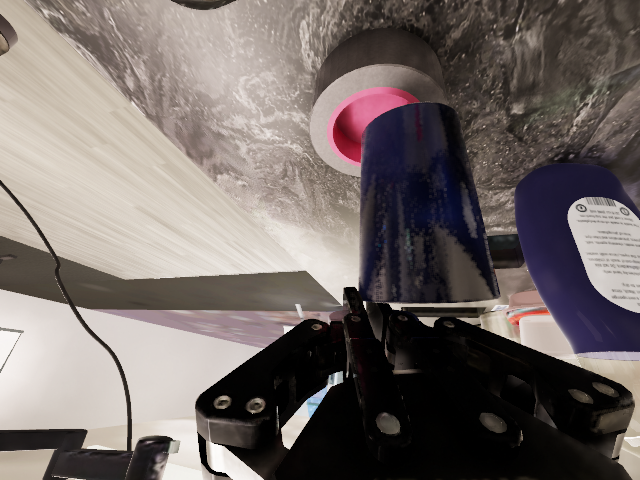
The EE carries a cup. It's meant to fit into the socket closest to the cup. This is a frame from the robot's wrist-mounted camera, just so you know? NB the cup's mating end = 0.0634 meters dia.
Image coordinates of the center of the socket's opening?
(375, 133)

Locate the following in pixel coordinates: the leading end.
(407, 130)

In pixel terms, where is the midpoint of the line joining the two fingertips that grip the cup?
(359, 302)

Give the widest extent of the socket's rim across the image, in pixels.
90

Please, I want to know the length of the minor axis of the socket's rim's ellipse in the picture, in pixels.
69

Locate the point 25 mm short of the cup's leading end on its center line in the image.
(411, 166)

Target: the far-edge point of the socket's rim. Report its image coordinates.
(378, 163)

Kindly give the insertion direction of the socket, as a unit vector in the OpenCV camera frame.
[0.08, -0.89, 0.45]

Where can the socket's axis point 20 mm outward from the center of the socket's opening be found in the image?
(375, 153)

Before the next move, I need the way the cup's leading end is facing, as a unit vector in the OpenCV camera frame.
[-0.04, -0.99, 0.15]

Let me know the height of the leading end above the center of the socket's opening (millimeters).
21.9

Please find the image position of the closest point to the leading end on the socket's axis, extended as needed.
(375, 155)

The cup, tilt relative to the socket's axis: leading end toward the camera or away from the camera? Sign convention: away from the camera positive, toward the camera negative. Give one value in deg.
-19

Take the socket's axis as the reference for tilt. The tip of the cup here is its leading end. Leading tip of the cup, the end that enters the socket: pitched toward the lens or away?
Toward the lens

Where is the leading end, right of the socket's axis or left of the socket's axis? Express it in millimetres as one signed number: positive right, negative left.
21.8

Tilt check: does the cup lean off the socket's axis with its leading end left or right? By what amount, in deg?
2 deg left

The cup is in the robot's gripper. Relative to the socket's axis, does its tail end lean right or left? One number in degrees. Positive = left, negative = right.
-2

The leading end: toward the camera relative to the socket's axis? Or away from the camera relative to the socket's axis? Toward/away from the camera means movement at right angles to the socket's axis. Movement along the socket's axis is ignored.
Toward

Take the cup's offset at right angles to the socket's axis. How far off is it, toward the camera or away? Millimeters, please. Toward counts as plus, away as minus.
+18.2 mm

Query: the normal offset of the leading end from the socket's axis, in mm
28.4
